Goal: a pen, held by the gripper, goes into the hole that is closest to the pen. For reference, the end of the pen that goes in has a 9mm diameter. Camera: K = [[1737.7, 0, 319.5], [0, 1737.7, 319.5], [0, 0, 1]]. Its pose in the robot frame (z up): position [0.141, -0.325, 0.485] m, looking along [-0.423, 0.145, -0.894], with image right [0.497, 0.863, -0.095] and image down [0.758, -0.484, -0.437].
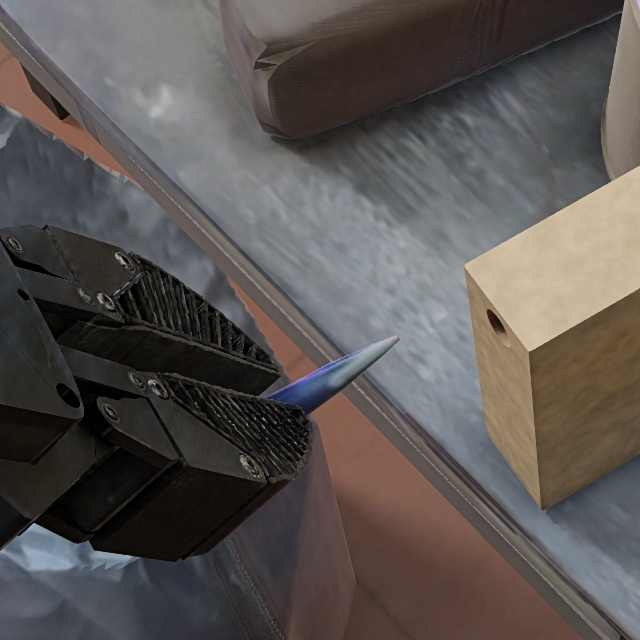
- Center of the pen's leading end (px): x=398, y=337
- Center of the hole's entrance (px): x=498, y=328
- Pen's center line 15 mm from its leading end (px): x=344, y=371
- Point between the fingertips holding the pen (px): x=251, y=424
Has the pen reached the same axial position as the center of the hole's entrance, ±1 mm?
No
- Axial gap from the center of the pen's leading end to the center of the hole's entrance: 21.3 mm
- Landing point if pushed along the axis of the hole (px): x=476, y=293
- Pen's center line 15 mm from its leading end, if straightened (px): x=343, y=368
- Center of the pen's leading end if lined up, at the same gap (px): x=420, y=372
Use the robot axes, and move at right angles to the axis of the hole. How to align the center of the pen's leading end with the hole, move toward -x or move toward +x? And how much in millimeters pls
9.8 mm +x
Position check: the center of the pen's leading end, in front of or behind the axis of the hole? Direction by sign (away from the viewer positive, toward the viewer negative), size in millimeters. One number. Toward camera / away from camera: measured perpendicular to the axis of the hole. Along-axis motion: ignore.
2.2
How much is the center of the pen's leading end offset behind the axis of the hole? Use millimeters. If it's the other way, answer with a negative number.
2.2
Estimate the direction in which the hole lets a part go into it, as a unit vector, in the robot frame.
[0.00, 1.00, 0.00]
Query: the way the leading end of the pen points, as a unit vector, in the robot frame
[0.00, 1.00, 0.09]
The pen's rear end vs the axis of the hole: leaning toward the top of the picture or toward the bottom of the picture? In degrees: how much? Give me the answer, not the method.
2° down
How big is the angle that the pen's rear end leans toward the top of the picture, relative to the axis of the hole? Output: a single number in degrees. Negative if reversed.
-2
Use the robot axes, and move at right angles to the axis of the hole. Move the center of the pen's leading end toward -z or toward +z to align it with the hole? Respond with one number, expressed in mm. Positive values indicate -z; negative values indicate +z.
1.7
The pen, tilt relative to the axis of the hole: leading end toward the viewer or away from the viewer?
Toward
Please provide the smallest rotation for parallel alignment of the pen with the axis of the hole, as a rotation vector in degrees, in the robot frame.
[-5, 0, 0]
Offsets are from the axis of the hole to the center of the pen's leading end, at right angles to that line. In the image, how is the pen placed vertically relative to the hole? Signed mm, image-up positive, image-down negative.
+9.7 mm
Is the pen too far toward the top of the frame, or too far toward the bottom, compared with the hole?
Too far toward the top
